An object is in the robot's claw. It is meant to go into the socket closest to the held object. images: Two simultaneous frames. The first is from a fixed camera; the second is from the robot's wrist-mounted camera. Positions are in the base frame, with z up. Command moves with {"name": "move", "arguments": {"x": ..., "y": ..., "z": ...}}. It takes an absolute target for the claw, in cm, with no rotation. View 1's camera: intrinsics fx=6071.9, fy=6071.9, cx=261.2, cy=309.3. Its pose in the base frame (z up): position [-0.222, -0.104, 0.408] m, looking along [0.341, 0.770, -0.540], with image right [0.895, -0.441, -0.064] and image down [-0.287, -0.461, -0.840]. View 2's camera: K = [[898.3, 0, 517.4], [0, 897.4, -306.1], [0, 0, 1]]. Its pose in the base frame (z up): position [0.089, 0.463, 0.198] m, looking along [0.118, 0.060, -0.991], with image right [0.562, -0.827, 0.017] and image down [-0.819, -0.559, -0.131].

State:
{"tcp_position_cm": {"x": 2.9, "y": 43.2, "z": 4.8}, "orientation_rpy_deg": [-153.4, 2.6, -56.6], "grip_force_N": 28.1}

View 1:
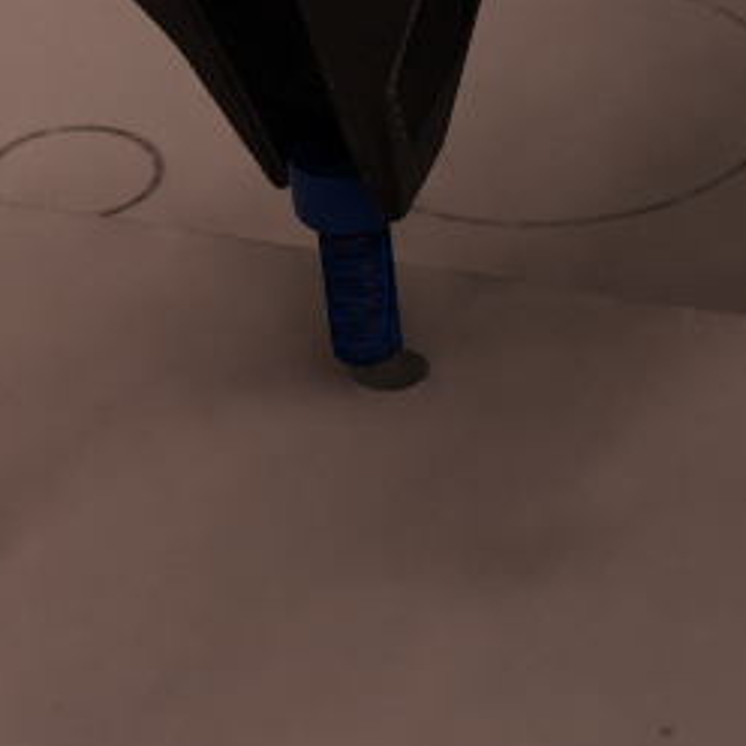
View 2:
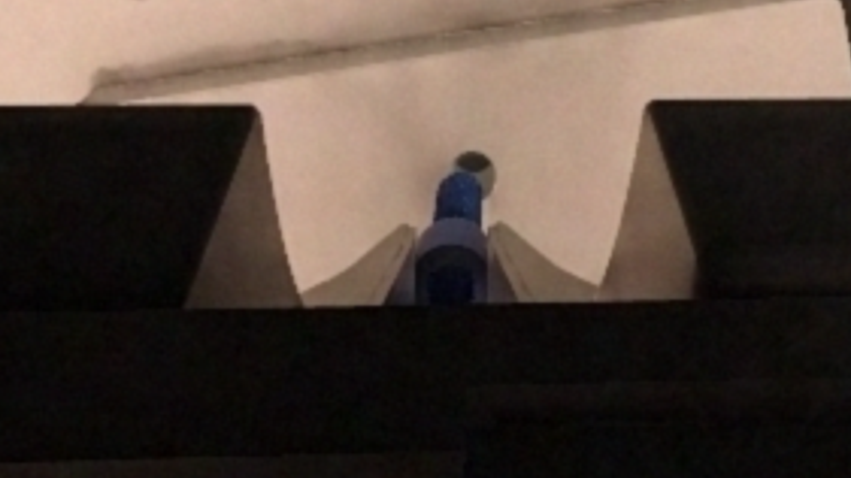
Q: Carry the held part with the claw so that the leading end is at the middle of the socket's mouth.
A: {"name": "move", "arguments": {"x": 3.1, "y": 43.1, "z": 4.4}}

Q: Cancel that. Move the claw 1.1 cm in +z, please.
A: {"name": "move", "arguments": {"x": 2.9, "y": 43.2, "z": 5.9}}

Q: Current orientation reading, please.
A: [-153.4, 2.6, -56.6]
